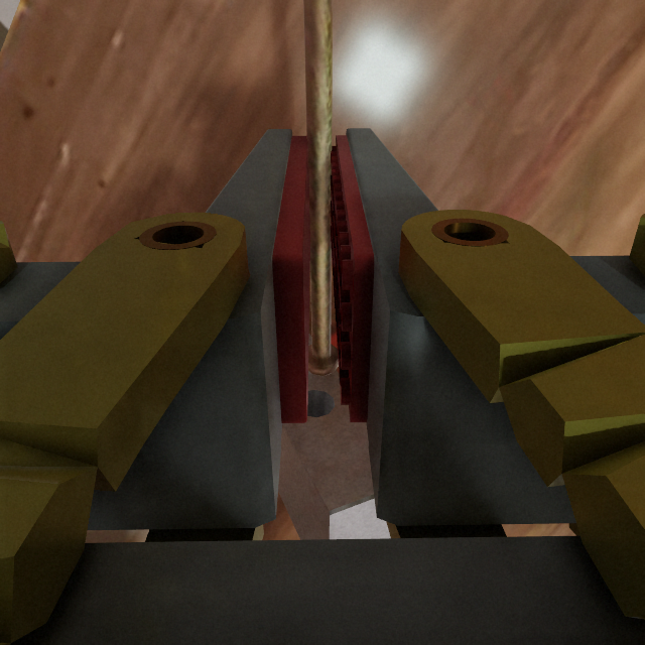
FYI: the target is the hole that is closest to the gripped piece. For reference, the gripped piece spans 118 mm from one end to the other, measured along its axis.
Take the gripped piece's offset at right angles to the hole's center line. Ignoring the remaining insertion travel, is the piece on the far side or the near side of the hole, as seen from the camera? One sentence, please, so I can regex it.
It is on the far side.
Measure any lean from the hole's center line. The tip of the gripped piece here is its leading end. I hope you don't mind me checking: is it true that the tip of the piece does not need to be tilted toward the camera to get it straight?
No
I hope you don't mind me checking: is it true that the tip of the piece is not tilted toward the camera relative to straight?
Yes
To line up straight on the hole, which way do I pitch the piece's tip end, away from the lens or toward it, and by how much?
Toward the lens, 6.9°
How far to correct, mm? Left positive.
1.7 mm
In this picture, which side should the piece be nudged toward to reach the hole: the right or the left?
It should be nudged toward the left.
